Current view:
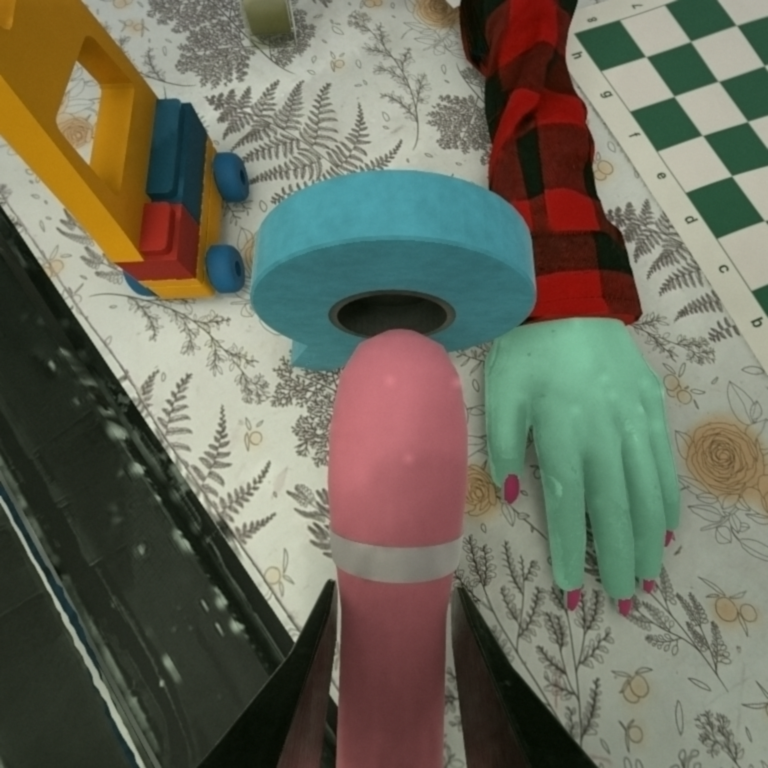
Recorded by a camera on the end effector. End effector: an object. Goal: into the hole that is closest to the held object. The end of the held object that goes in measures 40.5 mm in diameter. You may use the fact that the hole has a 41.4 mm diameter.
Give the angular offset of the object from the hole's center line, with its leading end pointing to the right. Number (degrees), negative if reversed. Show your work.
Leading end at (401, 333)
50 mm back along its center line: (397, 476)
If it were straight, that would be at (401, 478)
The difference has a component of 4.1 px to the left
At about 2.99 px/mm, that's 4.1 / 2.99 = 1.4 mm
Its tail end leans asin(1.4 / 50) = 2° that way, so its leading end points to the right
=> 2
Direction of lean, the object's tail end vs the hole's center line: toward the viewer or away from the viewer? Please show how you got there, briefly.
If it were straight, the object would be seen about 69° from end-on
It's seen about 76° from end-on
Its tail end leans 76 - 69 = 7° away from the viewer, so its leading end points toward the viewer
=> away
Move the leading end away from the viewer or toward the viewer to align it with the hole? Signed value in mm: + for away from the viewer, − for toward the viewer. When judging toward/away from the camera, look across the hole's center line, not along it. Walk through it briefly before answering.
Leading end at (401, 333), hole at (391, 319)
Gap along the axis ≈ 8.3 mm
Pushed straight in, it lands at (401, 311)
Its miss has a component of 7.3 px toward the viewer
Scale that way ≈ 1.09 px/mm
Offset = 7.3 / 1.09 = 6.7 mm
=> 6.7
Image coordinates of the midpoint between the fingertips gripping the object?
(394, 580)
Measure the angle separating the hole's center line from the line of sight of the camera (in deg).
67 deg
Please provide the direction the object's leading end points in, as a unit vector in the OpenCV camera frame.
[0.03, -0.99, 0.10]
